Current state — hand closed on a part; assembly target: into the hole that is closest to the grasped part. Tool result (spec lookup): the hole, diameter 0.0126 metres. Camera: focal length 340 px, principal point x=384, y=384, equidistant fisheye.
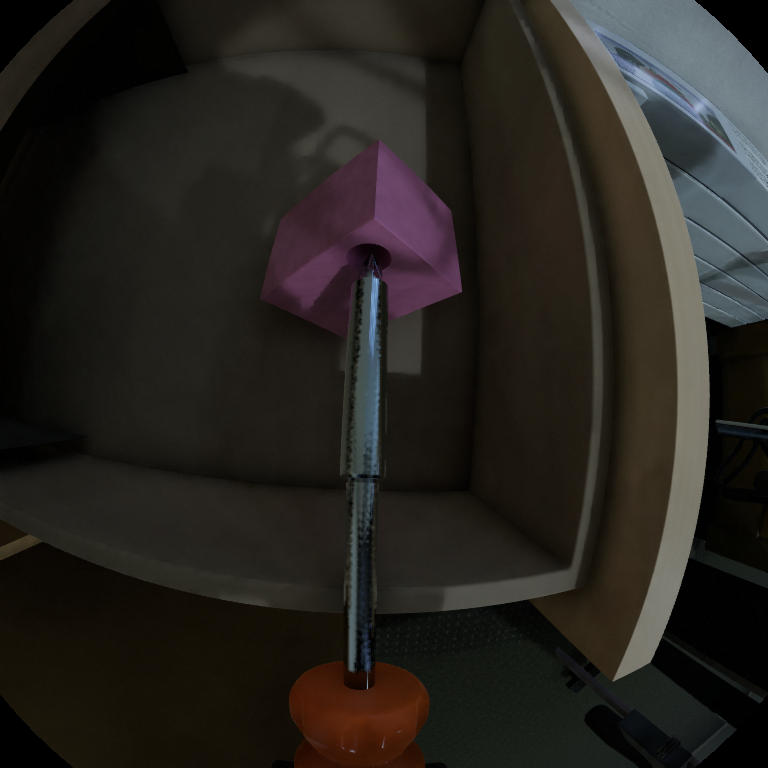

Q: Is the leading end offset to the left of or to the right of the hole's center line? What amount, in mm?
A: right, 0.7 mm

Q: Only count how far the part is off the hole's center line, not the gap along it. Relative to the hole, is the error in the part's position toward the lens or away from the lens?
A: Toward the lens

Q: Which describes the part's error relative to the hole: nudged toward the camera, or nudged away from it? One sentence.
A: It's nudged toward the camera.

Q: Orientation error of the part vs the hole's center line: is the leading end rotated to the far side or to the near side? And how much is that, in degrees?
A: far side, 1°

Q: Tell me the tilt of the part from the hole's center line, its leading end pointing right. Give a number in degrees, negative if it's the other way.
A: 0
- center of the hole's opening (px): x=368, y=258
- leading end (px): x=371, y=254
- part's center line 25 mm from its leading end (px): x=367, y=335
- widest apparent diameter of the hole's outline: 46 px
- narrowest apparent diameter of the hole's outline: 29 px
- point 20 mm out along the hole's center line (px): x=365, y=320
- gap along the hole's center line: 0.3 mm
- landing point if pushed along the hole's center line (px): x=371, y=254
